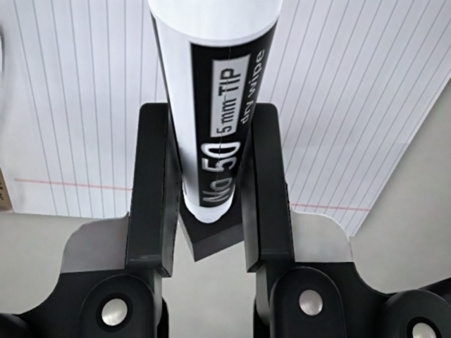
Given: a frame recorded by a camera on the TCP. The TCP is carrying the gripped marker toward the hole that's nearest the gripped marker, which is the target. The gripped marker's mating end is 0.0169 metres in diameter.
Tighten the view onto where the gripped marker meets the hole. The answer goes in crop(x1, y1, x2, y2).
crop(110, 80, 320, 290)
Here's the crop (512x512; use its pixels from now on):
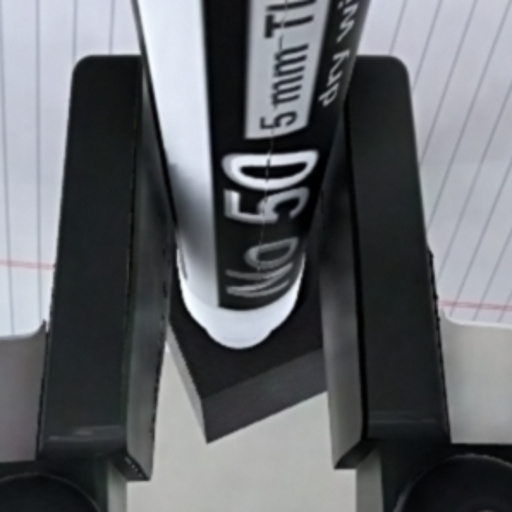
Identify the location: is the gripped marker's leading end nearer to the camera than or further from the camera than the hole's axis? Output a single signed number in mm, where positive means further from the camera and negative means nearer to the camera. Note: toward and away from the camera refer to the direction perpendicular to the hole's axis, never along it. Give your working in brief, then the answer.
Leading end at [239, 311], hole at [258, 274]
Gap along the axis ≈ 9.0 mm
Pushed straight in, it lands at [238, 329]
Its miss has a component of 56.4 px nearer to the camera
Scale that way ≈ 5.43 px/mm
Offset = 56.4 / 5.43 = 10.4 mm
Final answer: -10.4
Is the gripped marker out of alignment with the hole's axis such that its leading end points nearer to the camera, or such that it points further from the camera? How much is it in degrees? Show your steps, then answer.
Leading end at [239, 311]
50 mm back along its center line: [244, 150]
If it were straight, that would be at [244, 146]
The difference has a component of 3.7 px nearer to the camera
At about 8.39 px/mm, that's 3.7 / 8.39 = 0.4 mm
Its rear end leans asin(0.4 / 50) = 0° that way
Final answer: 0°
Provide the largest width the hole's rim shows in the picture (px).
108 px
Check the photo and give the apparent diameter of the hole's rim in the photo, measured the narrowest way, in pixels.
100 px
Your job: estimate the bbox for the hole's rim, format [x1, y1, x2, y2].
[204, 225, 312, 325]
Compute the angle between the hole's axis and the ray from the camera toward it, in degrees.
22°
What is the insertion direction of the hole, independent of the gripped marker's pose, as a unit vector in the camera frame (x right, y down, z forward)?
[-0.06, 0.45, 0.89]
